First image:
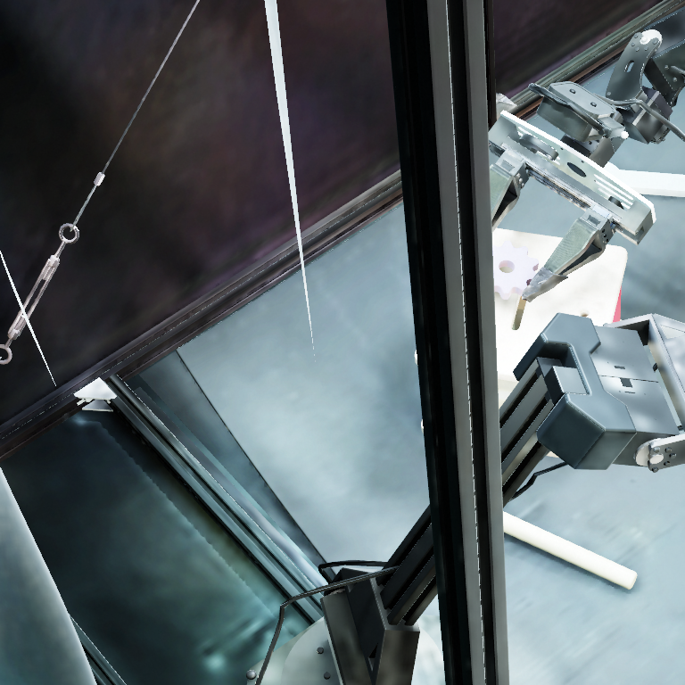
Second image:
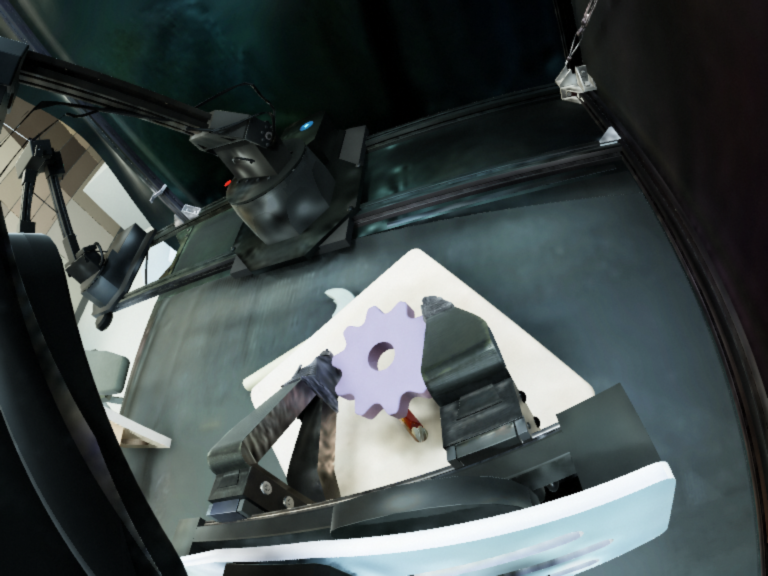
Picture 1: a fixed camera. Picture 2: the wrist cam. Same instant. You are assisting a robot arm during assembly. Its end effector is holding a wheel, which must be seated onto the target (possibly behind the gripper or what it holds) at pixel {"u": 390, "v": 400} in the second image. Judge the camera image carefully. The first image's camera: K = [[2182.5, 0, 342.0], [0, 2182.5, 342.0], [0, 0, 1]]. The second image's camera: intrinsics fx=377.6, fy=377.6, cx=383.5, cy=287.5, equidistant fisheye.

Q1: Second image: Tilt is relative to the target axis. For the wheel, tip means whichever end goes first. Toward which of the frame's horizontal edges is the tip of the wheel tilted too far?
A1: Toward the top edge
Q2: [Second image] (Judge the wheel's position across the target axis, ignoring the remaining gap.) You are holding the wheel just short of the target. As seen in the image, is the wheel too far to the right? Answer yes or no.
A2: Yes
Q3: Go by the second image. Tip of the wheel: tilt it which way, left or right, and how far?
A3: 5.2° to the left
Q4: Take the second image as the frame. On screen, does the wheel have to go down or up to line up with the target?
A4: Down
